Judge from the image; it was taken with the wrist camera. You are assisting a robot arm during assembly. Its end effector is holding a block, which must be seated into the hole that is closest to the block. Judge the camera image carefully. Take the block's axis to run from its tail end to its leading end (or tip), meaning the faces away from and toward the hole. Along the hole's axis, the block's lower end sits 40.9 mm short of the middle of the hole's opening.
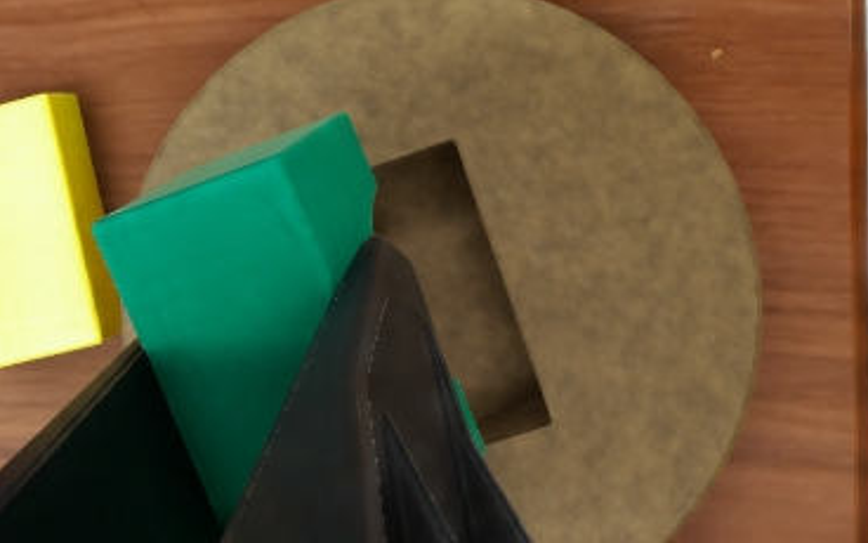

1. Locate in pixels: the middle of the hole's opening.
[432, 303]
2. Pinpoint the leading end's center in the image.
[339, 308]
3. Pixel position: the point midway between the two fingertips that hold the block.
[286, 280]
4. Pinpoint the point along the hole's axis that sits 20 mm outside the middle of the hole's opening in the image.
[422, 328]
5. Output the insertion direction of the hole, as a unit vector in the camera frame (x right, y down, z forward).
[0.07, 0.04, 1.00]
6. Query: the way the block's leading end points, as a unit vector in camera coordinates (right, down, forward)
[0.18, -0.15, 0.97]
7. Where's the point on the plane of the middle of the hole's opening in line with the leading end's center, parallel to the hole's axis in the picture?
[378, 262]
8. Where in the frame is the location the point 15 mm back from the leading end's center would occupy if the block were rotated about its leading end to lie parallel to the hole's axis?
[318, 332]
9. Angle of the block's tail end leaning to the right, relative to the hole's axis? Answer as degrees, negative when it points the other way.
-6
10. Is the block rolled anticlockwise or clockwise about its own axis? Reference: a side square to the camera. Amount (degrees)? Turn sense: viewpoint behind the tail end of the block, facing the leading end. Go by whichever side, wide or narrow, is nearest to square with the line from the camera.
33° clockwise
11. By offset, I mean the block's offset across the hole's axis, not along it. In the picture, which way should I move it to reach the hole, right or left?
right
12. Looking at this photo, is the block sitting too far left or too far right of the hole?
It's sitting too far left.
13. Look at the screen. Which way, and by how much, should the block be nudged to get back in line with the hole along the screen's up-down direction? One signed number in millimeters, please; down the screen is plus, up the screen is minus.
+8 mm
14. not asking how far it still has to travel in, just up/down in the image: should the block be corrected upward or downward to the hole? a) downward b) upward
a
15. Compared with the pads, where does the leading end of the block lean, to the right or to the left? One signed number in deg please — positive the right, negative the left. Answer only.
1
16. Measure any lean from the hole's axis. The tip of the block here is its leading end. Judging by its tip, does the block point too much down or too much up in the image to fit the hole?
up
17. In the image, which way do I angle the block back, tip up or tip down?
Tip down
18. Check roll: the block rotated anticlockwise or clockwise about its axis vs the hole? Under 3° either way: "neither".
neither
